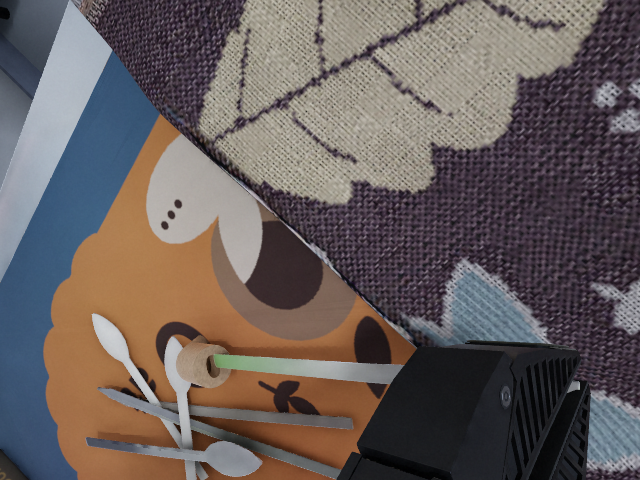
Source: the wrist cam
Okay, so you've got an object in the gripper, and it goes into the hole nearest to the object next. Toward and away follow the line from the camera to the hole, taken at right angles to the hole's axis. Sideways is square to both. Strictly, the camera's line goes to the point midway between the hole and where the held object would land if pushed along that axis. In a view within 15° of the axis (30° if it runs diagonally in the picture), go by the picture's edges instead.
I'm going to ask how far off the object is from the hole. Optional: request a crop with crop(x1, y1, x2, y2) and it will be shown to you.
crop(170, 320, 270, 420)
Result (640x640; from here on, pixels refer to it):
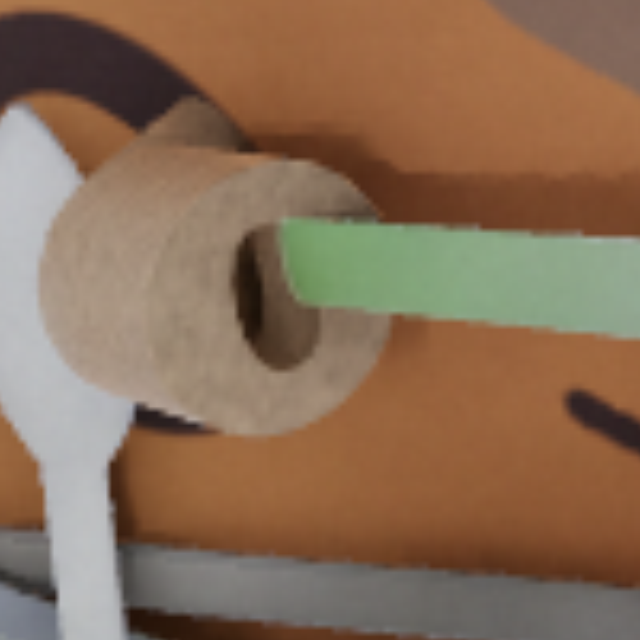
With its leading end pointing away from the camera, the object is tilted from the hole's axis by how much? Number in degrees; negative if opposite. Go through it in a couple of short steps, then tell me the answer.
If it were straight, the object would be seen about 24° from end-on
It's seen about 33° from end-on
Its back end leans 33 - 24 = 9° further from the camera, so its leading end points nearer to the camera
Final answer: -9
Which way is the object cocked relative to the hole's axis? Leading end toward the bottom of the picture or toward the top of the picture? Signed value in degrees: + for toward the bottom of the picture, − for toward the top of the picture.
4
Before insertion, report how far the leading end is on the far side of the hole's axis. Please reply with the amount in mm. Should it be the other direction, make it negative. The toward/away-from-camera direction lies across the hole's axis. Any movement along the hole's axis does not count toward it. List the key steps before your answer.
Leading end at (292, 260), hole at (275, 297)
Gap along the axis ≈ 6.6 mm
Pushed straight in, it lands at (265, 255)
Its miss has a component of 20.6 px nearer to the camera
Scale that way ≈ 9.55 px/mm
Offset = 20.6 / 9.55 = 2.2 mm
Final answer: -2.2
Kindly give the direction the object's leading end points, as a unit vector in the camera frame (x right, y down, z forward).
[-0.73, 0.15, 0.67]
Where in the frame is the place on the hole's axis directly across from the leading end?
(302, 303)
